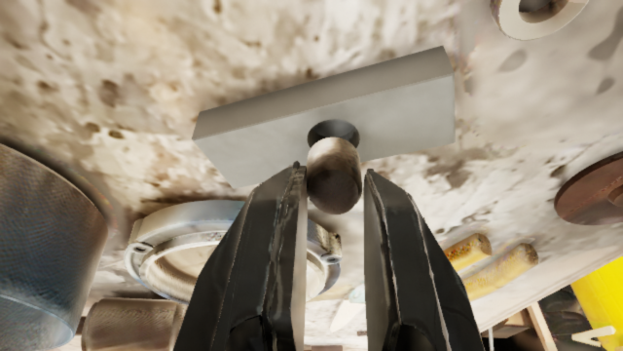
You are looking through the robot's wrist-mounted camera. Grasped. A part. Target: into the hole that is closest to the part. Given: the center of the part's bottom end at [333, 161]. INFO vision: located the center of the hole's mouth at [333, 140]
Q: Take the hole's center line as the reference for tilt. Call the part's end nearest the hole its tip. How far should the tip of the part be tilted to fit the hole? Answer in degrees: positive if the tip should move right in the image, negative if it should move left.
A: -3°

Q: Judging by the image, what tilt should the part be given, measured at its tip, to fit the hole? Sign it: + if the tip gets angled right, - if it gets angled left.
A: -3°
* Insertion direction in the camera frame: [0.00, -0.78, 0.62]
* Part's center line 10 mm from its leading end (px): [333, 179]
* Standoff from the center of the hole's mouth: 9.2 mm

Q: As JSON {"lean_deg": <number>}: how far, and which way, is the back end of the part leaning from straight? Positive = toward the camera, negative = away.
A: {"lean_deg": 19}

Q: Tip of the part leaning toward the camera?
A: No
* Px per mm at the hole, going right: 3.0
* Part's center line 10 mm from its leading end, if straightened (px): [335, 187]

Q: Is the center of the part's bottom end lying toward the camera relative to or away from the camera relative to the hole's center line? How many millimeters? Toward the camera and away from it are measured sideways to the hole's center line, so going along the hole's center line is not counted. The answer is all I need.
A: 0.2 mm away
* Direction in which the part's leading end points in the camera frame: [0.07, -0.54, 0.84]
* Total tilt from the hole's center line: 19°
